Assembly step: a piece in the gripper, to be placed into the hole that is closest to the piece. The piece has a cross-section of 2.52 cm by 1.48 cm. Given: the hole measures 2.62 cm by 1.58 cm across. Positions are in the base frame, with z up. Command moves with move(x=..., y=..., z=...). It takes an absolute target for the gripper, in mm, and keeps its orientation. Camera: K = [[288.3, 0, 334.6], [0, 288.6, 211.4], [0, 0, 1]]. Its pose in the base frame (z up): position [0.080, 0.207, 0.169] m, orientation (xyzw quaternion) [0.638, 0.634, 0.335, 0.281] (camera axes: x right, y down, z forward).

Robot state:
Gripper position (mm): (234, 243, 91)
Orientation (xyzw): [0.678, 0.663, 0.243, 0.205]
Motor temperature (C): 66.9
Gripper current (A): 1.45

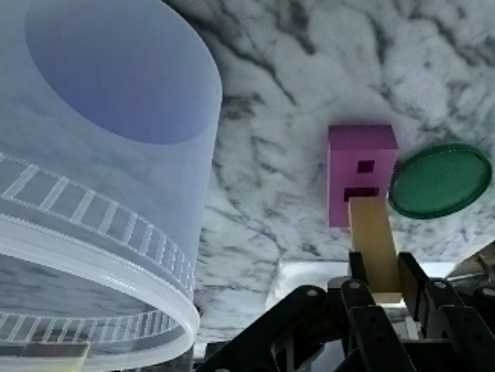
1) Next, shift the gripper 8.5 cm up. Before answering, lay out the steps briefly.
Now at (234, 243, 91)
Move by (0, 0, 85)
x: 234 + 0 = 234
y: 243 + 0 = 243
z: 91 + 85 = 176
Final answer: move(x=234, y=243, z=176)
